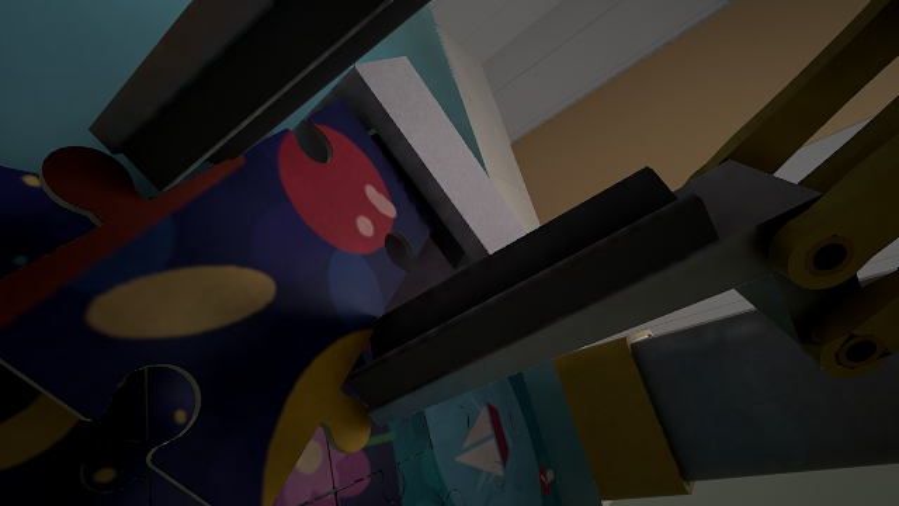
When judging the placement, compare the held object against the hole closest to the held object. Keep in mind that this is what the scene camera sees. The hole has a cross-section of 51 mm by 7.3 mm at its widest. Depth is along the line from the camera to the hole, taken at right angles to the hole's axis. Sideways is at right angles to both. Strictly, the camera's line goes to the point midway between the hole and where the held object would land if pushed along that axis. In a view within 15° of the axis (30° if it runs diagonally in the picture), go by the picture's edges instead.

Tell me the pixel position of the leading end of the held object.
[389, 167]

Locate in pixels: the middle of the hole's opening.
[416, 203]

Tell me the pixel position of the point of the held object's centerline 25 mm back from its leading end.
[351, 206]

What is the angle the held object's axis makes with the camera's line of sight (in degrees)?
33

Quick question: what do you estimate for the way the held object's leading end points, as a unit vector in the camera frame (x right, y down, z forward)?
[0.27, -0.56, 0.78]

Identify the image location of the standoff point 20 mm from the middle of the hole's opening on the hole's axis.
[389, 230]

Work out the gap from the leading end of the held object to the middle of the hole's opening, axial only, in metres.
0.0023

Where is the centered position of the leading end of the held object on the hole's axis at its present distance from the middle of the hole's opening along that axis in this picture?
[413, 206]

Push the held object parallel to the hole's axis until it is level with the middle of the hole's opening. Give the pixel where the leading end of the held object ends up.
[393, 165]

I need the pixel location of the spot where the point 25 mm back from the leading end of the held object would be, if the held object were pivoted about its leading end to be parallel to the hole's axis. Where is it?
[346, 197]

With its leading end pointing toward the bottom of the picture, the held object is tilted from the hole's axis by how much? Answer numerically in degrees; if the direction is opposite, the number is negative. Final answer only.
-6

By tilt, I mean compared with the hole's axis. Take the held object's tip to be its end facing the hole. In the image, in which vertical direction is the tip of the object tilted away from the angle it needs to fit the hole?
Up

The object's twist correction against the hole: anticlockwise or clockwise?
The twist correction is anticlockwise.

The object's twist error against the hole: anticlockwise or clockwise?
The twist error is clockwise.

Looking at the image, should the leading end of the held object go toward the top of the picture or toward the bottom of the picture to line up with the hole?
Down

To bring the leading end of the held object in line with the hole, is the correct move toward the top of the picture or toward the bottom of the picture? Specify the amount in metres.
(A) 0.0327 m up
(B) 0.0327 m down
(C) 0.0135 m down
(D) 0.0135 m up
C
